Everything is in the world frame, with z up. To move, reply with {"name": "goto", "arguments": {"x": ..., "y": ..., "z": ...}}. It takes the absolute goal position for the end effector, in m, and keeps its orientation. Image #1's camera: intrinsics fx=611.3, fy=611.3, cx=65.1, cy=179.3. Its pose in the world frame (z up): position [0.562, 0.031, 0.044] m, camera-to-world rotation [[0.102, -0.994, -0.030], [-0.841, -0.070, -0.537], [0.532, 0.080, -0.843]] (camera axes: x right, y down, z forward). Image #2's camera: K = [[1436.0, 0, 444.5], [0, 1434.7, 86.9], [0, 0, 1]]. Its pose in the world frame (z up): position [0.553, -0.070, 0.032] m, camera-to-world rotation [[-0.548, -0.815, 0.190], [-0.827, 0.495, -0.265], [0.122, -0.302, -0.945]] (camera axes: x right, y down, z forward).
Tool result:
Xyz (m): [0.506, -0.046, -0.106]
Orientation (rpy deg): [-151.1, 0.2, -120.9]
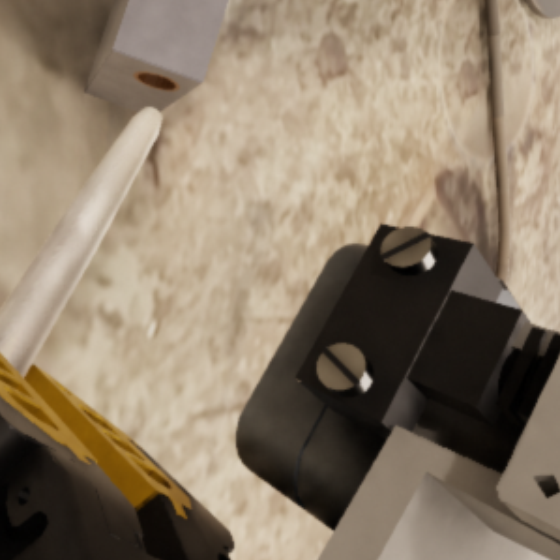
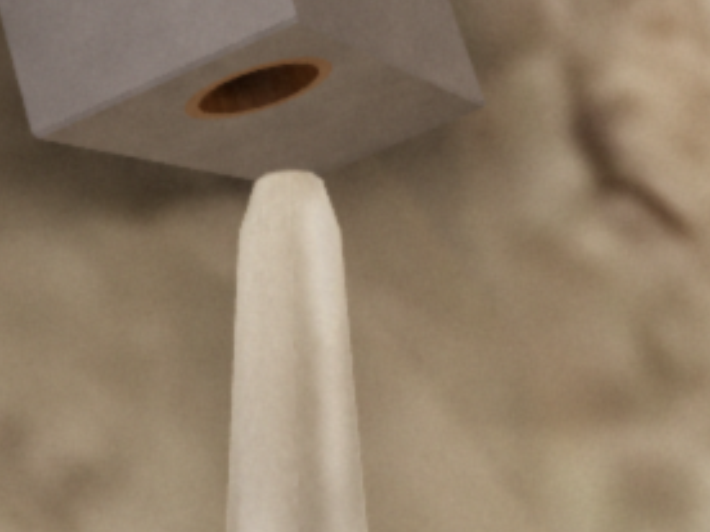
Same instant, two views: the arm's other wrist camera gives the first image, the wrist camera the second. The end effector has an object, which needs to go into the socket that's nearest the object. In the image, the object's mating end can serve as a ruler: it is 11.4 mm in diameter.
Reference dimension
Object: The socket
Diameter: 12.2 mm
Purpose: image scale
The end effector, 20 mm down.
{"name": "goto", "arguments": {"x": 0.506, "y": -0.046, "z": -0.126}}
